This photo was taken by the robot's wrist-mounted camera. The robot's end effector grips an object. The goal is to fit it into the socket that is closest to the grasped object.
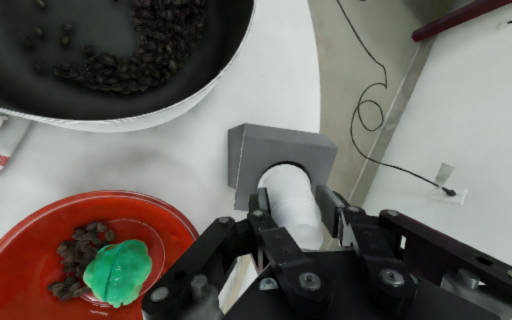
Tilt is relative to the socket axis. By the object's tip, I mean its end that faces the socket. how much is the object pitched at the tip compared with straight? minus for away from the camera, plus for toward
-4°

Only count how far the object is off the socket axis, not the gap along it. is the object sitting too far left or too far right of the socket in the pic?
too far left
